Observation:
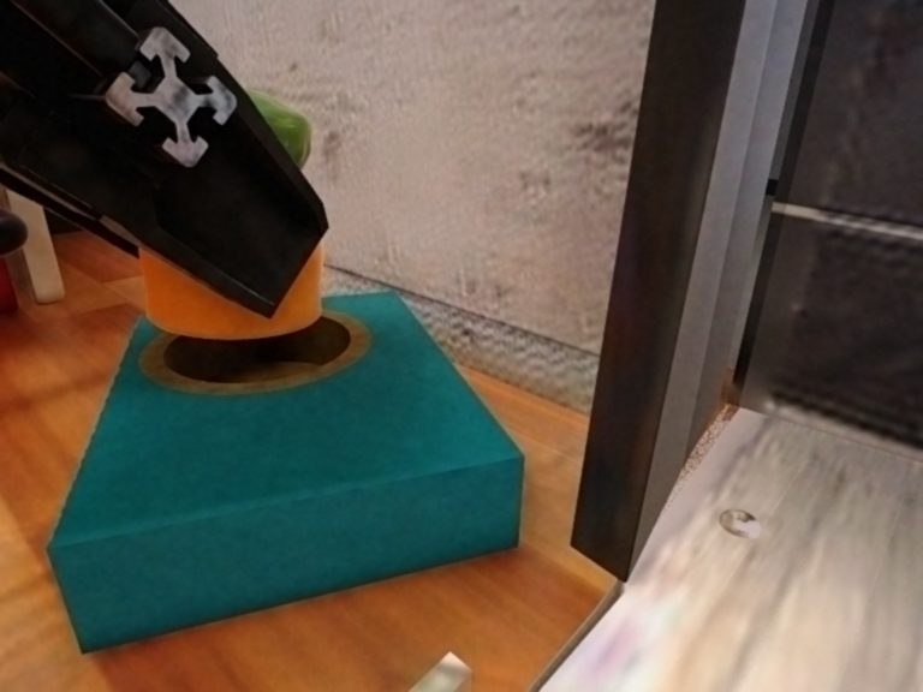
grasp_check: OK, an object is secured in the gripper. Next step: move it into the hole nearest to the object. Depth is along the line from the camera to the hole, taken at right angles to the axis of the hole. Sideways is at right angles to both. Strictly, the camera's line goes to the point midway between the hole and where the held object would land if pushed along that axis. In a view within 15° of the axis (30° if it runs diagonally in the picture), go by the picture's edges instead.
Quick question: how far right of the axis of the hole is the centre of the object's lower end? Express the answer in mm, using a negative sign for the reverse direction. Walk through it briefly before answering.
Lower end at (238, 313), hole at (261, 342)
Gap along the axis ≈ 8.0 mm
Pushed straight in, it lands at (242, 345)
Its miss has a component of 18.3 px left
Scale that way ≈ 4.54 px/mm
Offset = 18.3 / 4.54 = 4.0 mm
Final answer: -4.0
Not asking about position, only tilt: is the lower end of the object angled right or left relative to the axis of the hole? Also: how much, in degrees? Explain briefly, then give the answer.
Lower end at (238, 313)
10 mm back along its center line: (236, 270)
If it were straight, that would be at (232, 270)
The difference has a component of 4.4 px right
At about 4.84 px/mm, that's 4.4 / 4.84 = 0.9 mm
Its tail end leans asin(0.9 / 10) = 5° that way, so its lower end points left
Final answer: Left, 5°
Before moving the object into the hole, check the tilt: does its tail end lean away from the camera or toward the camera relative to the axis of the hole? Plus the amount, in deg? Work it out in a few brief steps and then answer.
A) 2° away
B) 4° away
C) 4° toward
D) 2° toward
Lower end at (238, 313)
10 mm back along its center line: (236, 270)
If it were straight, that would be at (232, 270)
The difference has a component of 0.5 px away from the camera
At about 1.24 px/mm, that's 0.5 / 1.24 = 0.4 mm
Its tail end leans asin(0.4 / 10) = 2° that way, so its lower end points toward the camera
Final answer: A
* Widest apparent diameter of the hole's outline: 188 px
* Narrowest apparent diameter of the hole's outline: 68 px
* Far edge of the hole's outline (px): (255, 312)
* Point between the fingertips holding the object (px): (238, 245)
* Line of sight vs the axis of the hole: 68°
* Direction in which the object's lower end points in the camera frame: [-0.09, 0.94, 0.34]
